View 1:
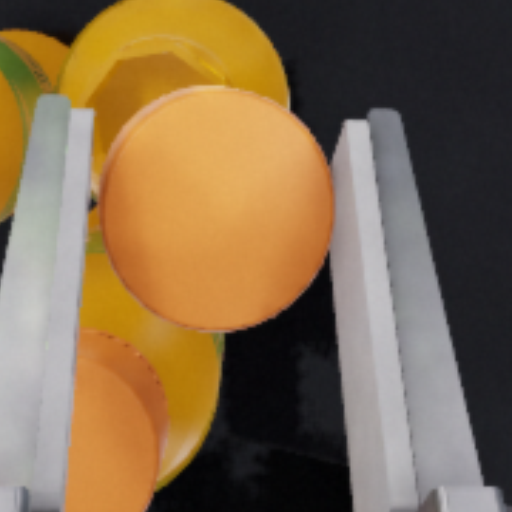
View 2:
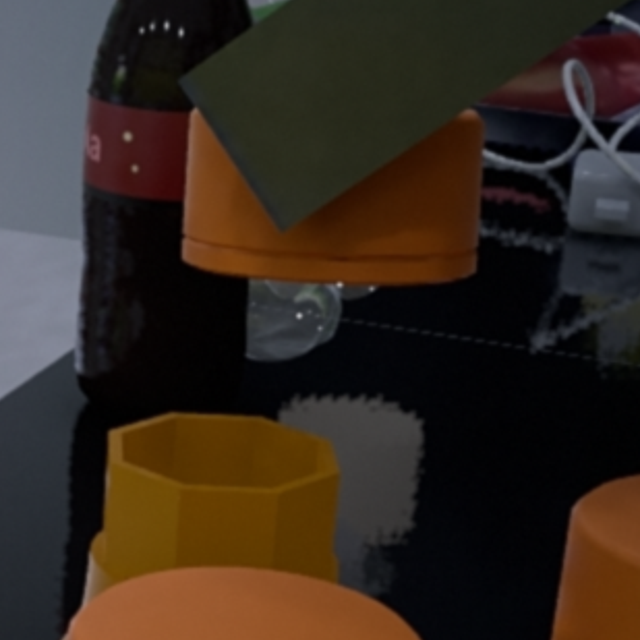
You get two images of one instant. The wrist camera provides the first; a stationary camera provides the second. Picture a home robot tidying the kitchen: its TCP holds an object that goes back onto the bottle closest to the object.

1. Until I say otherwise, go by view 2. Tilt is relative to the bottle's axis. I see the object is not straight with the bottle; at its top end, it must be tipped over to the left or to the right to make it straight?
It must be tipped to the right.
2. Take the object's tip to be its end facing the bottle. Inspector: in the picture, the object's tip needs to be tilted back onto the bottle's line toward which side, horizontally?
Left
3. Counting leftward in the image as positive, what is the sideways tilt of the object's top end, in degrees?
1.6°
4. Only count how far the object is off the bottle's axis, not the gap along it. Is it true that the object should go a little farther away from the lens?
No
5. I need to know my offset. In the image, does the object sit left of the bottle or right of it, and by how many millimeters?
Right of it, 9.9 mm
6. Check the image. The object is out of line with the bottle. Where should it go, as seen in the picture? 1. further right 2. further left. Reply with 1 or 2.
2
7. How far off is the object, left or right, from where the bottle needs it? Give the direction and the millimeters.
9.9 mm right
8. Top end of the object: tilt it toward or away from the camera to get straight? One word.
toward
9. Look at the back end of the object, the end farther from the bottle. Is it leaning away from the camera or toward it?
Away
